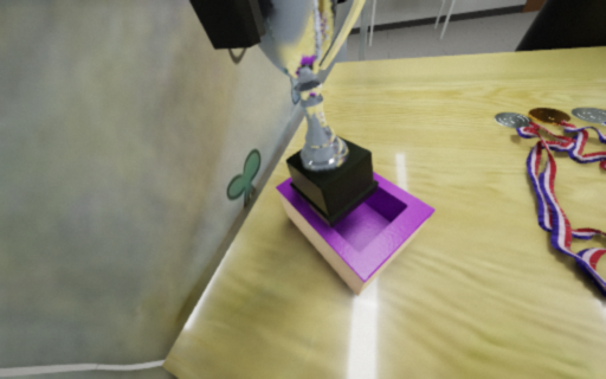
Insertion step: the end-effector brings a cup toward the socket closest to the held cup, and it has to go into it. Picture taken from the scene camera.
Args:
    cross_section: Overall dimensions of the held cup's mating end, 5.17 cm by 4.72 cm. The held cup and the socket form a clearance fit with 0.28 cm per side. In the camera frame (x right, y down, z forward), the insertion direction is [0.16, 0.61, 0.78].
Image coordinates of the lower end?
(331, 189)
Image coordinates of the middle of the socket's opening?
(353, 203)
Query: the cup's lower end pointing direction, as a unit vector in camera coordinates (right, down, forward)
[0.24, 0.64, 0.73]
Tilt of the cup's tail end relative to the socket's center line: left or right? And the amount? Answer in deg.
5° left
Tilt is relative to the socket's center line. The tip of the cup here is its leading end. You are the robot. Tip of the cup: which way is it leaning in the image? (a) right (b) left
a
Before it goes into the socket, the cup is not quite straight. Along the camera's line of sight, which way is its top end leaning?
Away from the camera
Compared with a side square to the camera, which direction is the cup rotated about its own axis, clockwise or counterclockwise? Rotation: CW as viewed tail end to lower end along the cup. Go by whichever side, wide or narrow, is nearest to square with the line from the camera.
Counterclockwise
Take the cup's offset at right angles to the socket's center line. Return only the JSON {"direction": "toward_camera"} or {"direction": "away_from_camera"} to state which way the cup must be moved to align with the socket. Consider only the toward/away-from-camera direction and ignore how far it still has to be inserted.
{"direction": "toward_camera"}
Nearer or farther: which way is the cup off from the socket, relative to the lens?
Farther
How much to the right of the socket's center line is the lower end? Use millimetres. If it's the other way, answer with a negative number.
-17
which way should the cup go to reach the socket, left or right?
right
